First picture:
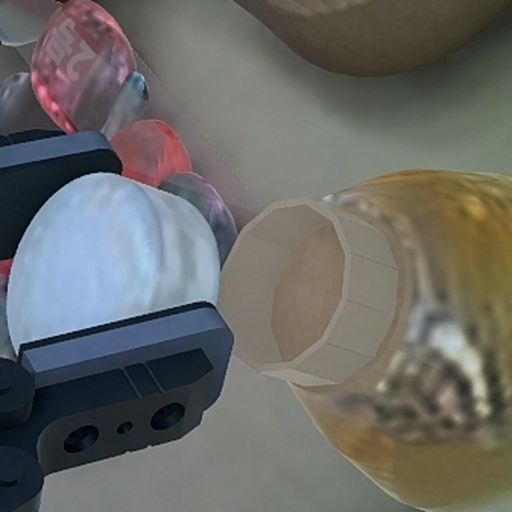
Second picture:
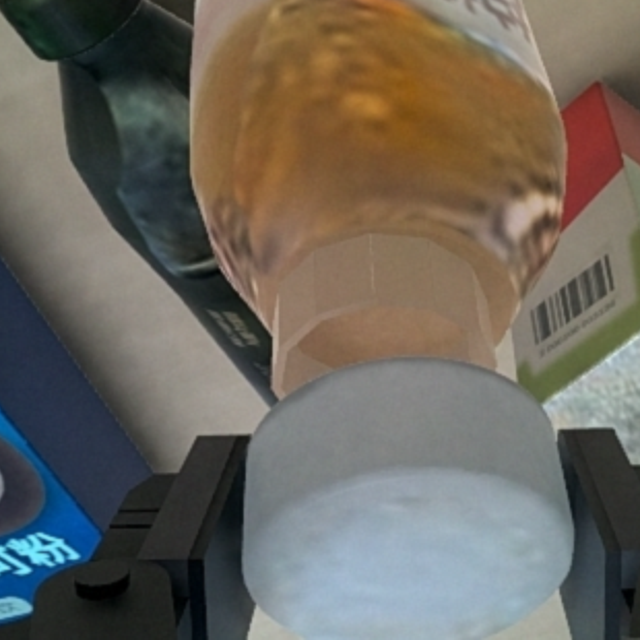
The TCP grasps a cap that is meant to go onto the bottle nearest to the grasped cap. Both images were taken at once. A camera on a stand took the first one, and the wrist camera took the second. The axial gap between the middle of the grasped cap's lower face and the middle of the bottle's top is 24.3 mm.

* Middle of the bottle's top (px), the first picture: (281, 284)
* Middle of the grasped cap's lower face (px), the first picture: (144, 299)
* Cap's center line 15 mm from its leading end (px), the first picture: (83, 280)
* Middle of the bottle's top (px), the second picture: (384, 377)
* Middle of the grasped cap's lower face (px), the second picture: (401, 456)
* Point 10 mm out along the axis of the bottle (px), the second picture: (387, 431)
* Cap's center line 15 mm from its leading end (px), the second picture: (409, 560)
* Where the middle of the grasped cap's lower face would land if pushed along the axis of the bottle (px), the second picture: (392, 318)
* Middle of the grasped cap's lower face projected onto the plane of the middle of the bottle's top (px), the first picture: (237, 326)
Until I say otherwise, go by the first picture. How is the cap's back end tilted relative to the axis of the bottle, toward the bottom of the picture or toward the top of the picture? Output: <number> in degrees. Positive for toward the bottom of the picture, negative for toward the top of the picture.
-1
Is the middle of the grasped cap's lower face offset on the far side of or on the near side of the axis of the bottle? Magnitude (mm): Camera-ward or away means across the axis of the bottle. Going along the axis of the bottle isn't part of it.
Far side, 8 mm
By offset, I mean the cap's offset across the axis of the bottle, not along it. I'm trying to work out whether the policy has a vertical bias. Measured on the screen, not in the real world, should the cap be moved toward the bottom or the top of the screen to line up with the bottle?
Top
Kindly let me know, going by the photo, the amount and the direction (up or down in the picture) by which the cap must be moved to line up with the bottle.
Up, 10 mm
